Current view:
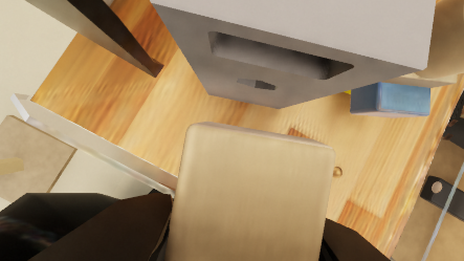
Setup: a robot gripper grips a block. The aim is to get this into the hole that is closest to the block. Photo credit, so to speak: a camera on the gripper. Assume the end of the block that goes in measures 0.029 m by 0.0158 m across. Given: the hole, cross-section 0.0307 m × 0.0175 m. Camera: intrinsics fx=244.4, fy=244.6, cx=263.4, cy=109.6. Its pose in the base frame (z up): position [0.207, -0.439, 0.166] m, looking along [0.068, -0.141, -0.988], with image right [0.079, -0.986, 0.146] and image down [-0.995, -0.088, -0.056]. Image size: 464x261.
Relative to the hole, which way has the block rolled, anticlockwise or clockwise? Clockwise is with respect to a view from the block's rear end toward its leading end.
Anticlockwise
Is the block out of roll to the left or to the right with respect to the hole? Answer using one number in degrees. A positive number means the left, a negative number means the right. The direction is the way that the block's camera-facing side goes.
5
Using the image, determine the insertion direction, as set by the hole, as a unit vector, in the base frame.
[0.99, -0.11, 0.00]
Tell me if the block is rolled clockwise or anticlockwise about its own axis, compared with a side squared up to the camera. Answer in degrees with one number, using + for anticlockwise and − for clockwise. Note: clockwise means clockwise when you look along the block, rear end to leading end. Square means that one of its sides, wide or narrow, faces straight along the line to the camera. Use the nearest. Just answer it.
-3
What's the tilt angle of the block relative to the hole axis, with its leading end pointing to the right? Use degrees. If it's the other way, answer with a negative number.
-1
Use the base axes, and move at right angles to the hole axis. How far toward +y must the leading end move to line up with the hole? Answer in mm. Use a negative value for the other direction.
-0.5
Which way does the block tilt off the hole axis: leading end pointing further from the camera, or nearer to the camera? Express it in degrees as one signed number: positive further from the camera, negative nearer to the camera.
-4
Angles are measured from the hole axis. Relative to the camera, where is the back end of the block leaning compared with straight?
Away from the camera
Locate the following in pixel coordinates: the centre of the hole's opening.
(276, 59)
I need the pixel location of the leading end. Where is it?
(262, 131)
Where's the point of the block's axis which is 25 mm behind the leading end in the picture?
(242, 247)
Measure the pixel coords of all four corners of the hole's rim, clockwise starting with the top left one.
(206, 29), (358, 65), (324, 80), (212, 55)
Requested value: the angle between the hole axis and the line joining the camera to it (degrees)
73°
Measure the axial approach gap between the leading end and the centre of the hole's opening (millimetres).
16.8 mm
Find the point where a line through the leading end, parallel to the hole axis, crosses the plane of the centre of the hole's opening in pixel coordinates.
(276, 57)
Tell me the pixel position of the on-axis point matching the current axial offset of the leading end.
(263, 132)
